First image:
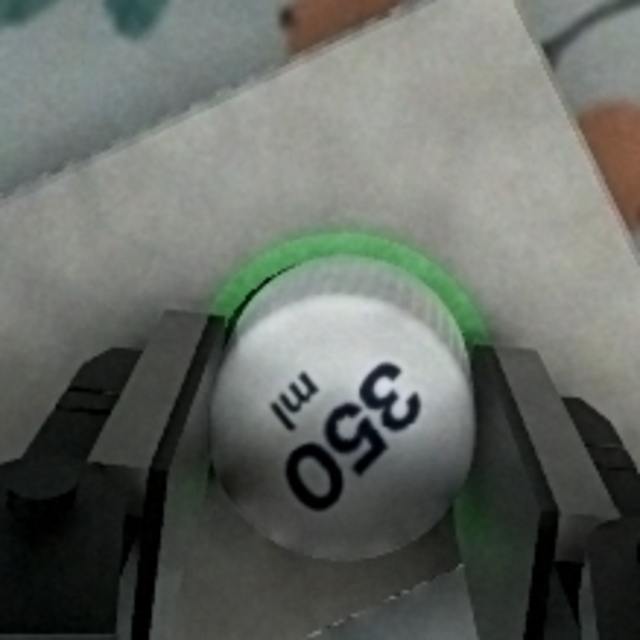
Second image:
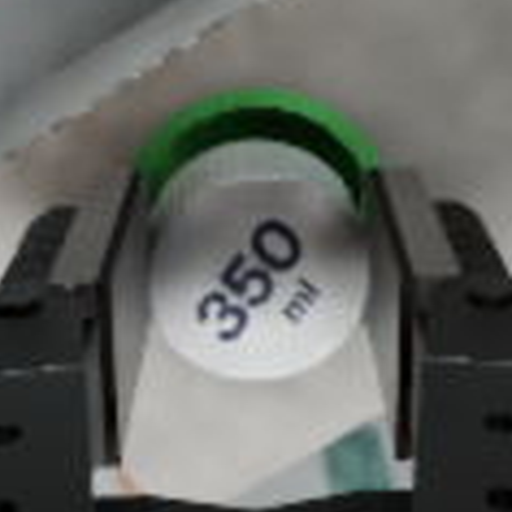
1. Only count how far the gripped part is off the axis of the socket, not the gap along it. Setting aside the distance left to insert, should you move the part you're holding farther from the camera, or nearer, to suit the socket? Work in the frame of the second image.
Nearer
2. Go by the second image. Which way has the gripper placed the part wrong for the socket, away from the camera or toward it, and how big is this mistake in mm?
Away from the camera, 2.5 mm.
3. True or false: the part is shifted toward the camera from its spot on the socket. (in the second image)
False
